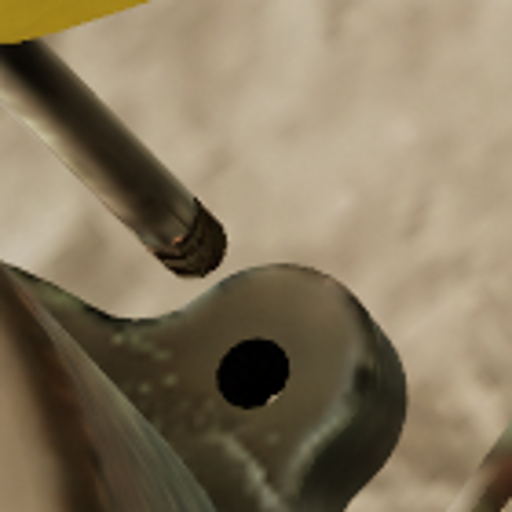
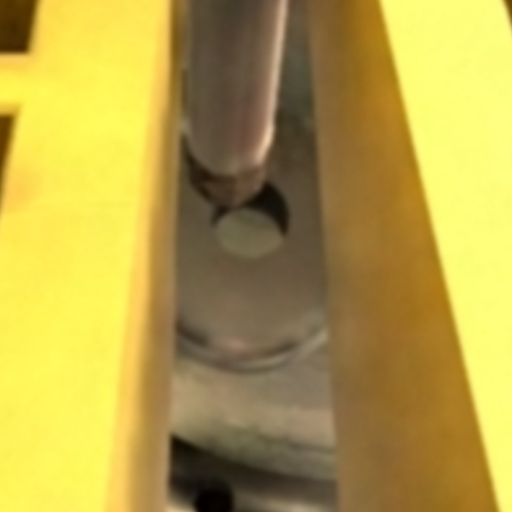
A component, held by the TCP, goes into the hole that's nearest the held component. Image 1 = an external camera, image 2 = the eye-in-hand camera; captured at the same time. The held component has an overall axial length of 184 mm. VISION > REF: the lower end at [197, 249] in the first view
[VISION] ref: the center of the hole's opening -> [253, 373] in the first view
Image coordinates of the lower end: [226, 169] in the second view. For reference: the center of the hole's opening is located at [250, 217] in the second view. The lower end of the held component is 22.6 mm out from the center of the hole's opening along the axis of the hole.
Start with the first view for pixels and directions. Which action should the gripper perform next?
Tilt the component's upper end 2 degrees toward the top of the picture, pivoting on its lower end. Shift the component 3.0 mm to the left. Then guide it straight in.
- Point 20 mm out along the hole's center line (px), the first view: [170, 273]
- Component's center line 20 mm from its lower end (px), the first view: [102, 153]
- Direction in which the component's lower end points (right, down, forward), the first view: [0.36, 0.38, 0.85]
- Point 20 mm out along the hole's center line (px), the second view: [258, 148]
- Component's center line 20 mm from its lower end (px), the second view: [232, 68]
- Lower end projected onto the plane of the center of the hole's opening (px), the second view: [221, 245]
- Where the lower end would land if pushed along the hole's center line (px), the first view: [290, 363]
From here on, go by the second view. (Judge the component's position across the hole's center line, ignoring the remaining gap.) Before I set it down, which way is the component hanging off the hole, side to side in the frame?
Left
